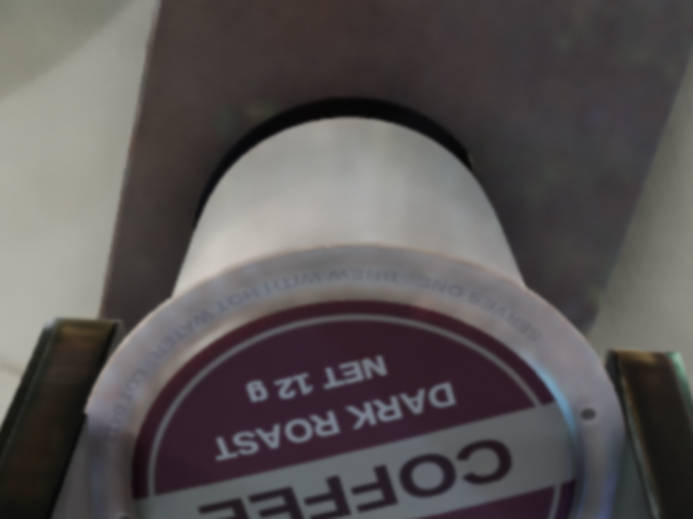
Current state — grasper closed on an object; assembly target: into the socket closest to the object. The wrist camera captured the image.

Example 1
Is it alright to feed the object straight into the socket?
No. Tilt the object's rear end 7° to the right, pivoting on its leading end. Shift the object 2.6 mm further from the camera. Then guide it straight in.
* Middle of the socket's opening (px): (345, 242)
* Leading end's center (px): (348, 252)
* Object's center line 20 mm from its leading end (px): (350, 338)
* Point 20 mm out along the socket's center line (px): (365, 312)
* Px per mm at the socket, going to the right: 7.6
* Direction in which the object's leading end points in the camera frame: [-0.04, -0.48, 0.87]
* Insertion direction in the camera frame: [-0.15, -0.43, 0.89]
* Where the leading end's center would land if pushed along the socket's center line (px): (340, 224)
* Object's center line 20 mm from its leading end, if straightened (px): (370, 328)
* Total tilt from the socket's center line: 7°
